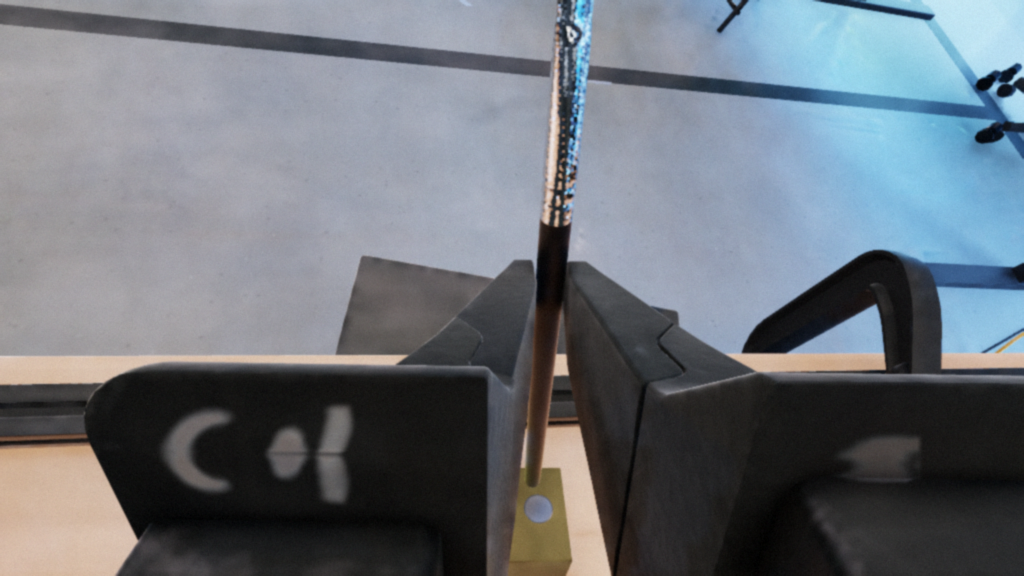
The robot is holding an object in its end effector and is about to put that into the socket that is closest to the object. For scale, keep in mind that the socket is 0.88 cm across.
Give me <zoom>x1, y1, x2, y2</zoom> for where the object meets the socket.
<zoom>440, 430, 570, 560</zoom>
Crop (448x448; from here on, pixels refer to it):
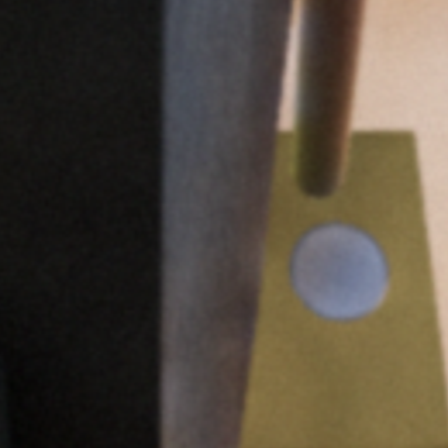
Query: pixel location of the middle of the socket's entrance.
(339, 270)
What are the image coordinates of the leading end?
(317, 178)
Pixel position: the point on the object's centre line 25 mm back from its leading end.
(329, 38)
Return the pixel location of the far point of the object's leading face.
(323, 154)
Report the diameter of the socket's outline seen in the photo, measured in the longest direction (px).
95 px
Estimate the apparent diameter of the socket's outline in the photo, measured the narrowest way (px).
88 px
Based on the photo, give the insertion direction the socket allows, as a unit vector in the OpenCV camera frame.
[-0.09, 0.72, 0.69]
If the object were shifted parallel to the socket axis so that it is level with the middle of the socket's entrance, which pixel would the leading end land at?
(301, 240)
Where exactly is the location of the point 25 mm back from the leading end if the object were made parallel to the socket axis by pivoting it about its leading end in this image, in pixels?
(353, 36)
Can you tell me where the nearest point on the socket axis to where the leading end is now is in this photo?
(357, 210)
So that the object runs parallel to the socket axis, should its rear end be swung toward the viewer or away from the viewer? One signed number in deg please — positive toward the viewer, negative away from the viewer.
-2
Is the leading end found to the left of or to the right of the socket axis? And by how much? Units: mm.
Left, 4 mm
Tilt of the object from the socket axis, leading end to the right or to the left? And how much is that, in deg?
Right, 4°
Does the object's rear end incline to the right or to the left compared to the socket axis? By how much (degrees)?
Left, 4°
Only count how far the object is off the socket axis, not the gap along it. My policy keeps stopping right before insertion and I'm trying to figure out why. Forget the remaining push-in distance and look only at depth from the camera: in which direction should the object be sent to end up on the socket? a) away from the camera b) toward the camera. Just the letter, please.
b
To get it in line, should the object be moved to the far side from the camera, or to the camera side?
To the camera side, 2 mm.
